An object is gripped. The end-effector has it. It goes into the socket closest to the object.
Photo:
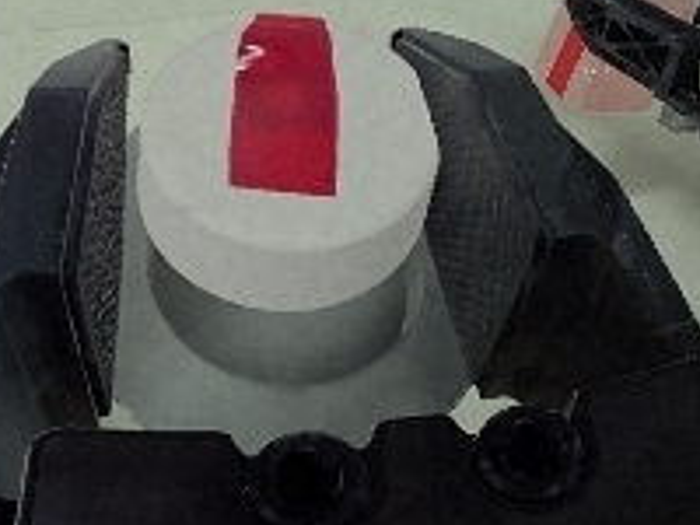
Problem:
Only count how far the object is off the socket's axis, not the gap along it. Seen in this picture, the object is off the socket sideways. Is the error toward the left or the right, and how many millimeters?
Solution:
Toward the left, 3.3 mm
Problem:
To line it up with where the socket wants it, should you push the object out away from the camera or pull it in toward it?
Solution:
Pull in
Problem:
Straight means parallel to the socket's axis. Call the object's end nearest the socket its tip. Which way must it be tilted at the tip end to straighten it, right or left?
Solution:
left
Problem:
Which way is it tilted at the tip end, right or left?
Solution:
right
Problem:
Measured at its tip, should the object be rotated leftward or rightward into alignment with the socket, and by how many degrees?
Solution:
Leftward, 3.4°
